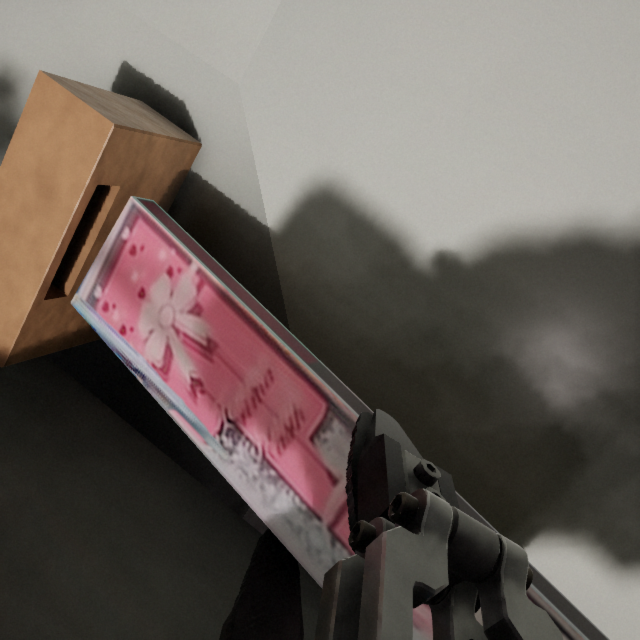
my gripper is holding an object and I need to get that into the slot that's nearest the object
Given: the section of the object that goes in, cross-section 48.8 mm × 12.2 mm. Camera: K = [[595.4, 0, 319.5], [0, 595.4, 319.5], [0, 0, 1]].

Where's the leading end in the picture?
(110, 251)
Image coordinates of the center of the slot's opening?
(81, 243)
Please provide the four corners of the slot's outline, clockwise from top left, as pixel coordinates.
(96, 184), (121, 186), (68, 296), (42, 300)
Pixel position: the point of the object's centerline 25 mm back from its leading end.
(152, 294)
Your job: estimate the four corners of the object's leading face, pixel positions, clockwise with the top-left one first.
(130, 194), (153, 199), (93, 302), (69, 302)
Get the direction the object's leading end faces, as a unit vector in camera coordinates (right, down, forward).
[-0.69, -0.65, 0.31]
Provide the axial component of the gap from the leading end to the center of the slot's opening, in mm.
10.5
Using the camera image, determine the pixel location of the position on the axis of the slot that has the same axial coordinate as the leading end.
(102, 260)
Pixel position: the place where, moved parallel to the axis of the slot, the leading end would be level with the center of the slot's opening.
(90, 235)
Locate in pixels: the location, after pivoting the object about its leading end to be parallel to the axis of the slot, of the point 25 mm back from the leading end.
(161, 291)
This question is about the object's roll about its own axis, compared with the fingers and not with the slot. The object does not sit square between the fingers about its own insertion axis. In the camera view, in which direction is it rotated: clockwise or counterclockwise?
Clockwise
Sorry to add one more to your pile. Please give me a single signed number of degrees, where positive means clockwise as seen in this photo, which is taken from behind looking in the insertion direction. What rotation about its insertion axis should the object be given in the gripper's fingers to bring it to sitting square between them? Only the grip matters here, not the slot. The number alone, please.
-2
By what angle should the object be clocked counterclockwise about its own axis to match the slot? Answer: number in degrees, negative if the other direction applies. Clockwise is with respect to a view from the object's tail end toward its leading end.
1
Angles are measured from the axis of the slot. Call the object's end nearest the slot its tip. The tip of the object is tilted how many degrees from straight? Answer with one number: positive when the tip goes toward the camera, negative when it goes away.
-8°
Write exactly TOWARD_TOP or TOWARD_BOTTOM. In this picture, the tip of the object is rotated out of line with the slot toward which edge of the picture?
TOWARD_TOP
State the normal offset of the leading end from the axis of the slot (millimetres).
4.4
